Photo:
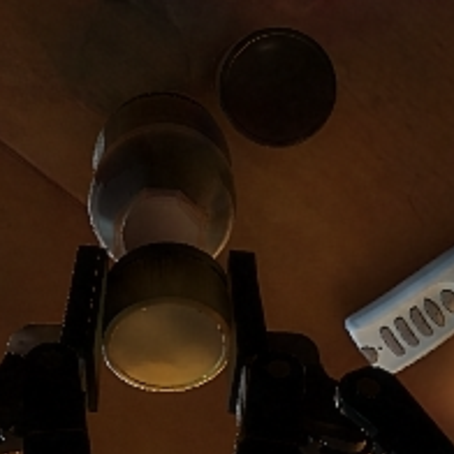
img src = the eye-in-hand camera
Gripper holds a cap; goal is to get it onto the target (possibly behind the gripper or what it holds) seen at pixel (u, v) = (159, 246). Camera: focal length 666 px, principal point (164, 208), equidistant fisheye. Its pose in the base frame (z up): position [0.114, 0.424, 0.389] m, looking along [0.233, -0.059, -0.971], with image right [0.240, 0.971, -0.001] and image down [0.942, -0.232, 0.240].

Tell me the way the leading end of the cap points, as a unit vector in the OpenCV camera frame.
[-0.01, -0.54, 0.84]
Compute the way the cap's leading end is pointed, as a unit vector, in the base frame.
[-0.32, 0.07, -0.95]
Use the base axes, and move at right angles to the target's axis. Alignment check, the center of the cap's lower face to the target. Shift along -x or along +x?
-x
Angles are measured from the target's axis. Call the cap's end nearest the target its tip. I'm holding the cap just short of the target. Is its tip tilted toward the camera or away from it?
Toward the camera.
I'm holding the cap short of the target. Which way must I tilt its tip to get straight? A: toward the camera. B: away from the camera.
B
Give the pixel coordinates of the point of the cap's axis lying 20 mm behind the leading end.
(167, 347)
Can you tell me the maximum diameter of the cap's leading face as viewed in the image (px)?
125 px
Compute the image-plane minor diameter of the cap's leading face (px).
98 px
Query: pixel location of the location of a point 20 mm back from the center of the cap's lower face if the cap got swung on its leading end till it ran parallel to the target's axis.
(166, 324)
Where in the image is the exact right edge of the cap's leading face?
(230, 293)
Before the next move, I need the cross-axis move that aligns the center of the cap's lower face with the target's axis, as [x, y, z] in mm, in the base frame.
[-7.8, -0.1, 0.0]
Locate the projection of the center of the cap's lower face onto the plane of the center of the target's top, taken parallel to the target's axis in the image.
(166, 271)
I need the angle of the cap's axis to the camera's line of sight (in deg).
40°
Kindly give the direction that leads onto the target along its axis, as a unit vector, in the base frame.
[0.00, 0.00, -1.00]
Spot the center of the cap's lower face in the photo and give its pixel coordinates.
(166, 293)
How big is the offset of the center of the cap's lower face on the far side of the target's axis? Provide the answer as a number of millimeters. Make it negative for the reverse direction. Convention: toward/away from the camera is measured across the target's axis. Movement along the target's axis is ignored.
7
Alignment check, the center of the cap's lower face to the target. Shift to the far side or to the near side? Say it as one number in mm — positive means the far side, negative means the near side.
-7
